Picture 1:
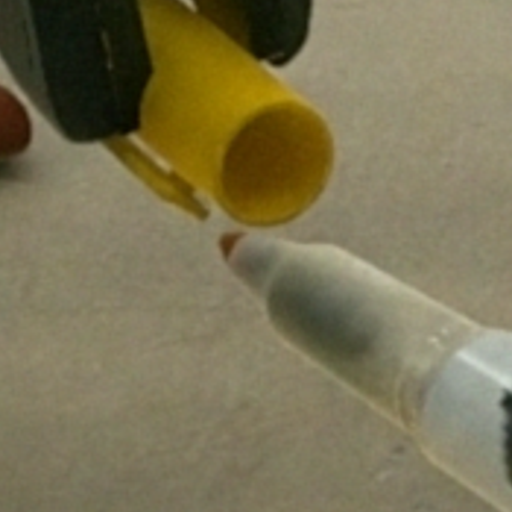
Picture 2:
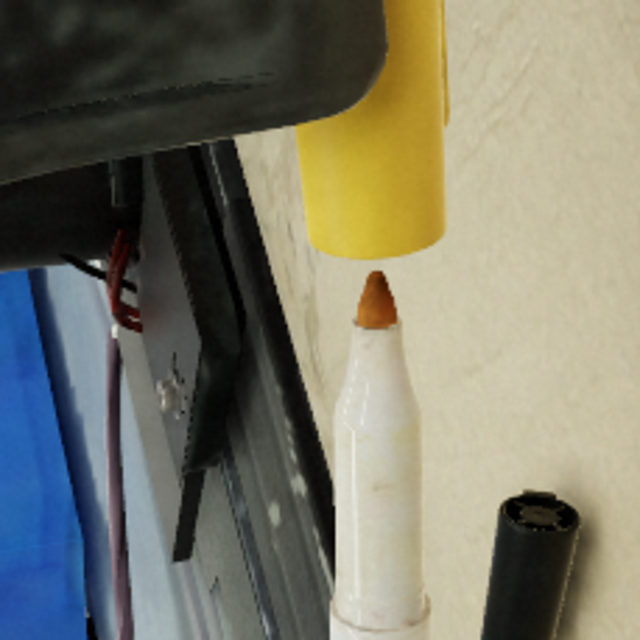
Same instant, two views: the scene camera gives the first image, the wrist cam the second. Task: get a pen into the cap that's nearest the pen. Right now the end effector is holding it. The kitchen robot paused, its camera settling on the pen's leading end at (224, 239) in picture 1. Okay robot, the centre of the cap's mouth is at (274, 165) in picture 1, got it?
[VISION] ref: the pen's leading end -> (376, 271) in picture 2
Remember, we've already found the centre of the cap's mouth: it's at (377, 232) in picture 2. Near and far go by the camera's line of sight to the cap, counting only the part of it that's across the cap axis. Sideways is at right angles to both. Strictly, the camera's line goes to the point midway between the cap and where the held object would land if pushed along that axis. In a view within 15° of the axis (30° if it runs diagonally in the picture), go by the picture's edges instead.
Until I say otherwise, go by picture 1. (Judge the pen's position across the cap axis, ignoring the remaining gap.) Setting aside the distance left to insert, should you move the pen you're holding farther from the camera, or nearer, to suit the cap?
Farther
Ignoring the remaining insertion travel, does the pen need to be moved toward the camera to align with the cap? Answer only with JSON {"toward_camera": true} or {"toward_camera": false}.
{"toward_camera": false}
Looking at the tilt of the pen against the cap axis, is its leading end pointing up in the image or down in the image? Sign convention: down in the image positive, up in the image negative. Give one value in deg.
6
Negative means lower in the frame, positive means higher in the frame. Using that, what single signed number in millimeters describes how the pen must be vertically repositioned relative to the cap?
+6.9 mm
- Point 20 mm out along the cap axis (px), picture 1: (397, 269)
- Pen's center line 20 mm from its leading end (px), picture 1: (364, 328)
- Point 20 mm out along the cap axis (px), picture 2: (394, 449)
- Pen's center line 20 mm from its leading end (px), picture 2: (379, 478)
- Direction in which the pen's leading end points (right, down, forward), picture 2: [-0.01, -0.83, -0.55]
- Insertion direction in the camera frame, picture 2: [-0.07, -0.78, -0.62]
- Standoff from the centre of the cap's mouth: 6.9 mm
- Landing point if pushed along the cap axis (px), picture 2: (370, 196)
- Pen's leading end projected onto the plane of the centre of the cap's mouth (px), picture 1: (186, 204)
